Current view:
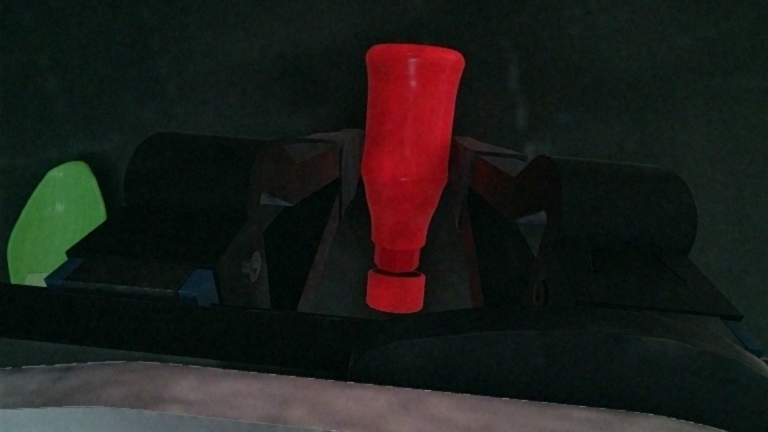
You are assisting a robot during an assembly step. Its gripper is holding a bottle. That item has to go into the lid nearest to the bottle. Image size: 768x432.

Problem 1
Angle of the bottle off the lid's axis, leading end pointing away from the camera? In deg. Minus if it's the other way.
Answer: 15

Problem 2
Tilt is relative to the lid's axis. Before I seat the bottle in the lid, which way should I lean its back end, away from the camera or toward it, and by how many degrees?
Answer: Away from the camera, by 15 degrees.

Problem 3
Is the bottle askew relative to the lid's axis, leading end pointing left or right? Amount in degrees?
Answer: Left, 1°

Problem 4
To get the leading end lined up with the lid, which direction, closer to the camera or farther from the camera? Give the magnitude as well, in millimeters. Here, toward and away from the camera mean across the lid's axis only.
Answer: Hard to tell from this view: probably between 3 mm closer and 7 mm farther. A closer look or another angle would help.

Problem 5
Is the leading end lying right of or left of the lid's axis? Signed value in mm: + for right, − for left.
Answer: -1
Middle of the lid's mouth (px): [396, 272]
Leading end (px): [396, 263]
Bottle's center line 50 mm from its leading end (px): [409, 120]
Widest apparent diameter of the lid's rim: 48 px
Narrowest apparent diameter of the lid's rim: 8 px
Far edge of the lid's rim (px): [397, 268]
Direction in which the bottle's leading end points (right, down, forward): [-0.08, 0.95, 0.29]
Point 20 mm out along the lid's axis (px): [401, 216]
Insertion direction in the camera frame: [-0.08, 1.00, 0.03]
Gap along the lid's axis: 3 mm
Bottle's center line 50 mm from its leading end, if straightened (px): [407, 123]
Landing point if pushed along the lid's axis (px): [395, 272]
